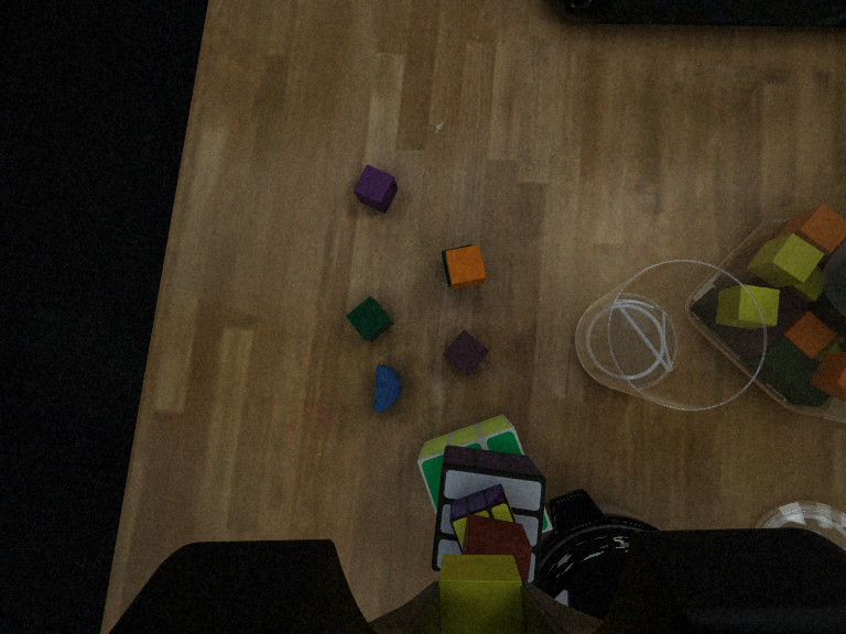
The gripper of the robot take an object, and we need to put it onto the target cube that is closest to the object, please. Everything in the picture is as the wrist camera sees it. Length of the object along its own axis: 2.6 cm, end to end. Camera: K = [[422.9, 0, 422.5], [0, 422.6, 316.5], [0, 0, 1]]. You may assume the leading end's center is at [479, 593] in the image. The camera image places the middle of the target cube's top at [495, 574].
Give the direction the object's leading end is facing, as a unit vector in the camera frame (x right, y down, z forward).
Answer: [0.10, 0.22, 0.97]
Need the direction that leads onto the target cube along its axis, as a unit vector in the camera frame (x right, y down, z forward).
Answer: [0.08, 0.11, 0.99]
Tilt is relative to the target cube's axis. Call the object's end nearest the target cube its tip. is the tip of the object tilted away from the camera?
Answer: yes
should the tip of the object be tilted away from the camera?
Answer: no
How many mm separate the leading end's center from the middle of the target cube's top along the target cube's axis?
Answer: 17.9 mm
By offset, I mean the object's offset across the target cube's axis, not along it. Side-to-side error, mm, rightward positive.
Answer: -7.0 mm
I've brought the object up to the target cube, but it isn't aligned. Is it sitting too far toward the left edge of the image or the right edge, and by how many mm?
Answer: The left edge, 7.0 mm
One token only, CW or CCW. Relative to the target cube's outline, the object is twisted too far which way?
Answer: CCW
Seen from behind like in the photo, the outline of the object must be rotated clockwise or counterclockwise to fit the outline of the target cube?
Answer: clockwise
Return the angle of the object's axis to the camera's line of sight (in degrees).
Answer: 20.2 deg
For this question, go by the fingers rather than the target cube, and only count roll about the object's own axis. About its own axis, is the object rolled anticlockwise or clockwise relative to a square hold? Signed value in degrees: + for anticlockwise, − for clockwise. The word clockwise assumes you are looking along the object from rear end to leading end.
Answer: -1.0
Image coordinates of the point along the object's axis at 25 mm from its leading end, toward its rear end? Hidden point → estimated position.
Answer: [482, 627]
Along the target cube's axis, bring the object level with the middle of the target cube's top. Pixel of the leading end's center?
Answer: [477, 569]
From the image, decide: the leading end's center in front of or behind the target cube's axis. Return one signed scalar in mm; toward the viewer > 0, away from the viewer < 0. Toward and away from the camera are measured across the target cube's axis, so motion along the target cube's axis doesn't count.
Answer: 2.6
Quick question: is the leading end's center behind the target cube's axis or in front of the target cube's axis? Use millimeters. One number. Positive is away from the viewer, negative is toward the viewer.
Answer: -2.6
